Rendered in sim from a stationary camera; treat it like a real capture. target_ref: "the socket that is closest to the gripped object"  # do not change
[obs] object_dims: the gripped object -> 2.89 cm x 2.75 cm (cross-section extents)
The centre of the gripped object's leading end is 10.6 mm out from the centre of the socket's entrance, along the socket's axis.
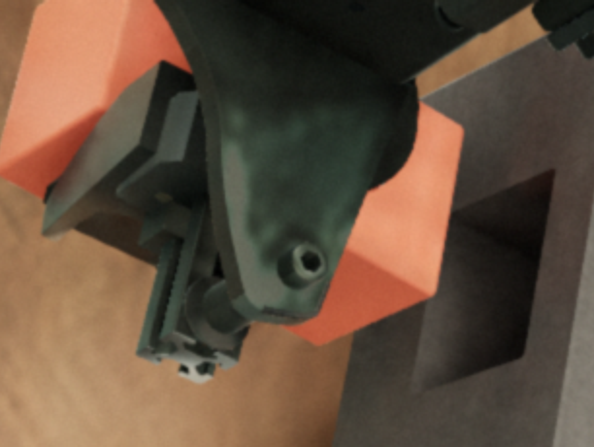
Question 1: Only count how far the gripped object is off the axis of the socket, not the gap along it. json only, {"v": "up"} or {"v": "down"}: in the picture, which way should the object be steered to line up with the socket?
{"v": "down"}

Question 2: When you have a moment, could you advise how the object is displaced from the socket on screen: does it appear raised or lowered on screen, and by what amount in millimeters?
Raised, 0.7 mm

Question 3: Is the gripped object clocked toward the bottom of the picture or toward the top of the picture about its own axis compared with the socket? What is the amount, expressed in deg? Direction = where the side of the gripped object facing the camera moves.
6° up

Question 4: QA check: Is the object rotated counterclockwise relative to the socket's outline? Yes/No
Yes

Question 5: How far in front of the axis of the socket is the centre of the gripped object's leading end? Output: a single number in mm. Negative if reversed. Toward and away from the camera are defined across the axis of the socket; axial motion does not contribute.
-11.3

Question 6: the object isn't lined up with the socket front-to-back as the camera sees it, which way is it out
back, away from the camera

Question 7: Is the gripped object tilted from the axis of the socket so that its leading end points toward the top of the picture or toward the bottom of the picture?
down

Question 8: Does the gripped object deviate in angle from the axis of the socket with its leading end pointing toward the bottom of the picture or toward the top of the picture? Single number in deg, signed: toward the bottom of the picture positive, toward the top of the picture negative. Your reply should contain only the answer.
5

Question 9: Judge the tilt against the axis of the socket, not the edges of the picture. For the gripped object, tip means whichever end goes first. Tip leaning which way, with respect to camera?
Away from the camera.

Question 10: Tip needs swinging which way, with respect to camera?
Toward the camera.
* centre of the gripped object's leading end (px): (392, 239)
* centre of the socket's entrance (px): (481, 283)
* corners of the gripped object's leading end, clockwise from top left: (349, 185), (467, 126), (437, 296), (318, 349)
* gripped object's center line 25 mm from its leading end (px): (260, 165)
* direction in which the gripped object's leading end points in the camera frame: [0.79, 0.40, 0.46]
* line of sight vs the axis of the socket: 60°
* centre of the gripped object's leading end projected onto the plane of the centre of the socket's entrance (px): (449, 264)
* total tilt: 5°
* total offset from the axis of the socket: 11.4 mm
